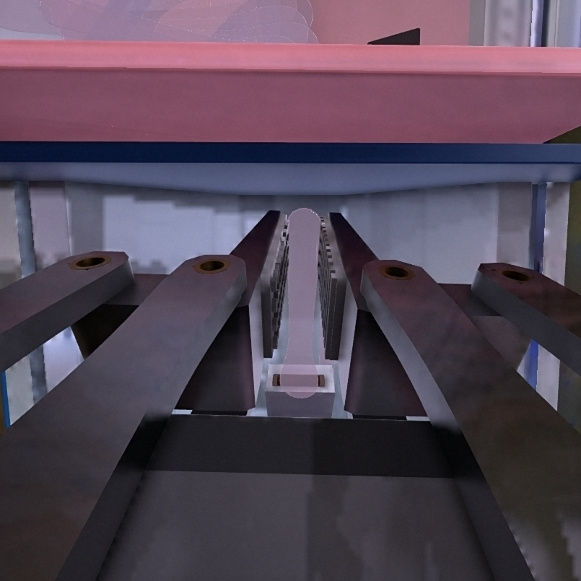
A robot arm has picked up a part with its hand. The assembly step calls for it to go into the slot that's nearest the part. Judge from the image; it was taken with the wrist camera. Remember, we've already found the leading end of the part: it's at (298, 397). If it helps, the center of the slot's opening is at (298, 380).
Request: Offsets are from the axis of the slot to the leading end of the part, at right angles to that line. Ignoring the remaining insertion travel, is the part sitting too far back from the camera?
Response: No.

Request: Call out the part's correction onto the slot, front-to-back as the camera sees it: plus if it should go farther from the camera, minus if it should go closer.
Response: +12.4 mm

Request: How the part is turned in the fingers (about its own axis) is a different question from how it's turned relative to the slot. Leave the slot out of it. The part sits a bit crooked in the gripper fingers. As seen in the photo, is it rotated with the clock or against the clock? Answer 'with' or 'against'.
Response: with

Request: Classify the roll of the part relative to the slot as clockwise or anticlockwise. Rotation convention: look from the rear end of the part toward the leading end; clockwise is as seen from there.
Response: clockwise

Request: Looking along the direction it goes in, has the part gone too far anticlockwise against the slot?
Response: No
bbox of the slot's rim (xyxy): [276, 375, 320, 385]
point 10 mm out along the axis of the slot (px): (298, 371)
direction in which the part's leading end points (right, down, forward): [-0.03, 0.81, 0.59]
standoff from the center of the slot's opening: 1.4 mm
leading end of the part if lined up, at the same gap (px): (298, 379)
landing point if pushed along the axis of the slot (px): (298, 398)
